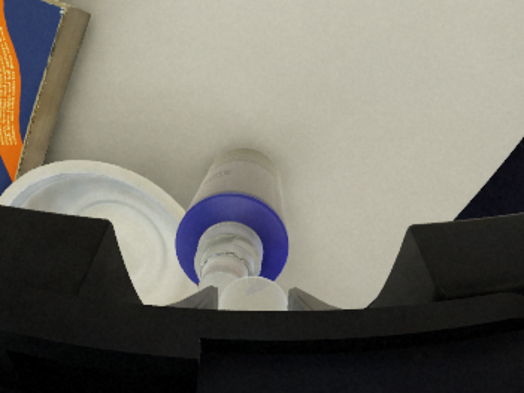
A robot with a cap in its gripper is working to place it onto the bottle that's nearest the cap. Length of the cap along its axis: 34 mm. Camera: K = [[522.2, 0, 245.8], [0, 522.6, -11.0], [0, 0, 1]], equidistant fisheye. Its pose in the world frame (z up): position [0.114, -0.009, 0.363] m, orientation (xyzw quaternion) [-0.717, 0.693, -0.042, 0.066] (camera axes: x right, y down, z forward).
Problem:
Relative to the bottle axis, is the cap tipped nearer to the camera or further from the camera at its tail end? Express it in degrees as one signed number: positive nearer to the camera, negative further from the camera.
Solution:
0
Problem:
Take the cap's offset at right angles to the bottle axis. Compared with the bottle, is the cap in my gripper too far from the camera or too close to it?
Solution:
It's too close to the camera.
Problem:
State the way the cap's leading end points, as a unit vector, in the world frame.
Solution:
[-0.01, 0.01, -1.00]
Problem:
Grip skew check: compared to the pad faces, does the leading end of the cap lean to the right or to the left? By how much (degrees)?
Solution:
Hard to tell from this view: probably between 12° left and 28° right. A closer look or another angle would help.
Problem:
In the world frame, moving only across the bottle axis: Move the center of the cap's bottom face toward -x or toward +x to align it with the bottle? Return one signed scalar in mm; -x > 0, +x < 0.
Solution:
2.1
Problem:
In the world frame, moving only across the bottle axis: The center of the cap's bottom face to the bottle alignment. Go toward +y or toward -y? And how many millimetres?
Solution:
+y, 11.3 mm
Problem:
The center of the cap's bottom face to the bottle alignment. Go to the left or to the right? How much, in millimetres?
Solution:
left, 11.1 mm
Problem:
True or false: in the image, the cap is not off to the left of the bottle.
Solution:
True
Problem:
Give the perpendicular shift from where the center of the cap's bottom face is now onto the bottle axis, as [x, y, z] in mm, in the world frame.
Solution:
[-2.1, 11.3, 0.0]
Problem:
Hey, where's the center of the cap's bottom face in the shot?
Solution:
[253, 305]
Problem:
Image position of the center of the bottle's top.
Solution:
[221, 293]
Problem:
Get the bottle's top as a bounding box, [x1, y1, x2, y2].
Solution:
[197, 271, 245, 314]
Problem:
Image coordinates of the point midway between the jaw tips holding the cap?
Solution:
[251, 297]
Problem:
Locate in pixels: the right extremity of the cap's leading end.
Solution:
[287, 308]
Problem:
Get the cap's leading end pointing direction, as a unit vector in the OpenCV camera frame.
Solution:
[0.02, 0.16, 0.99]
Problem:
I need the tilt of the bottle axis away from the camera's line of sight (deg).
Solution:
25°
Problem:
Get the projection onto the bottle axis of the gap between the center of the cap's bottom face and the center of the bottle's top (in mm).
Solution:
13.6 mm
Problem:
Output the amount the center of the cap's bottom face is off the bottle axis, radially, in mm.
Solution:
11.5 mm
